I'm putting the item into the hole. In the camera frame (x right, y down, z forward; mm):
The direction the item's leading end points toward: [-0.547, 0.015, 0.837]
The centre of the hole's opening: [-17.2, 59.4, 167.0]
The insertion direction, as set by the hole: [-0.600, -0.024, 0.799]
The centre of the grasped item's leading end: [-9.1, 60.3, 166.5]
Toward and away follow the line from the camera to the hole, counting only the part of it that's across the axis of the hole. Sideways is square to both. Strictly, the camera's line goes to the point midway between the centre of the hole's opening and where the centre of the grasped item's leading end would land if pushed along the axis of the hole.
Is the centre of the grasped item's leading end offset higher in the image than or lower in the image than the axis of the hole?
Higher
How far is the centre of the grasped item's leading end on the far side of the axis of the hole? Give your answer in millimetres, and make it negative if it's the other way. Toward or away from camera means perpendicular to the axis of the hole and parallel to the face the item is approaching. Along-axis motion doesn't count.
5.5
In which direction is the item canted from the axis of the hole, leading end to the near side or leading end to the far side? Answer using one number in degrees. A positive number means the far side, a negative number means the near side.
4
